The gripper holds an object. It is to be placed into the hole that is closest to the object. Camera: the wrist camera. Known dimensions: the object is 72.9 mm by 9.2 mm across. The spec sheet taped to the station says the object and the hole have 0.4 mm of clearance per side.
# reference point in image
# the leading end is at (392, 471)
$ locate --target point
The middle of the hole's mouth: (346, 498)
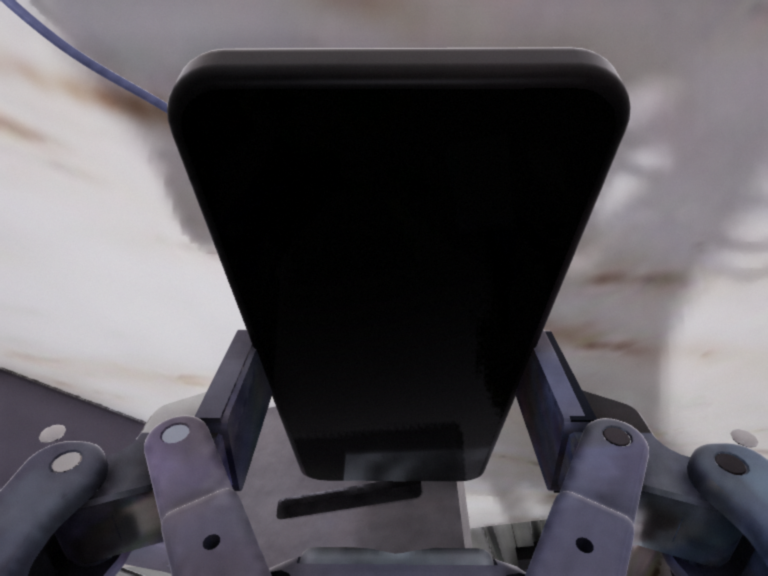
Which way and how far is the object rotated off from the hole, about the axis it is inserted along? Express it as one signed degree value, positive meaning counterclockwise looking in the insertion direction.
-2°
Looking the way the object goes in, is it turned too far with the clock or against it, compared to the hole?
With it
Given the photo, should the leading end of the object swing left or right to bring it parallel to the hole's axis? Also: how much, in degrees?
20° right
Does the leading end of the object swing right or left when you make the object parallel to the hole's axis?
Right
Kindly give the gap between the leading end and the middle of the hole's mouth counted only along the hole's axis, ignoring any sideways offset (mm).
25
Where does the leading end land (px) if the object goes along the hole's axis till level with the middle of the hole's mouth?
(411, 491)
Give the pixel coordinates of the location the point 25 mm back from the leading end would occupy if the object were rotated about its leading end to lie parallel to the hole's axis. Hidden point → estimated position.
(369, 447)
